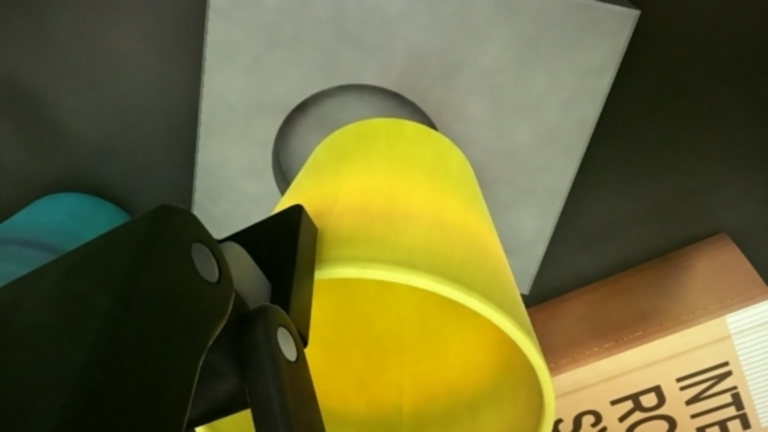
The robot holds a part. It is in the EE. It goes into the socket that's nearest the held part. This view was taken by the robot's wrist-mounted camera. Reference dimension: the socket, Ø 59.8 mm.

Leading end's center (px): [389, 194]
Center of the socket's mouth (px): [359, 166]
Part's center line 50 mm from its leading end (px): [376, 298]
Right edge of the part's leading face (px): [476, 201]
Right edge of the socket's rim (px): [446, 171]
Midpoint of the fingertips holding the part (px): [361, 347]
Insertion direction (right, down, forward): [0.01, -0.50, 0.86]
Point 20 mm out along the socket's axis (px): [356, 194]
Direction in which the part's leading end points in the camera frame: [0.07, -0.56, 0.82]
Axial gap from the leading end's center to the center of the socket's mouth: 19.0 mm
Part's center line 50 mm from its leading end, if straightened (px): [388, 287]
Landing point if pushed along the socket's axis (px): [389, 167]
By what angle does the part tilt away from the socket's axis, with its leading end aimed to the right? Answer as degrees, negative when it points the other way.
3
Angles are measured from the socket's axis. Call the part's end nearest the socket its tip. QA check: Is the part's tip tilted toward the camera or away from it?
The tip is tilted 4° toward the camera.
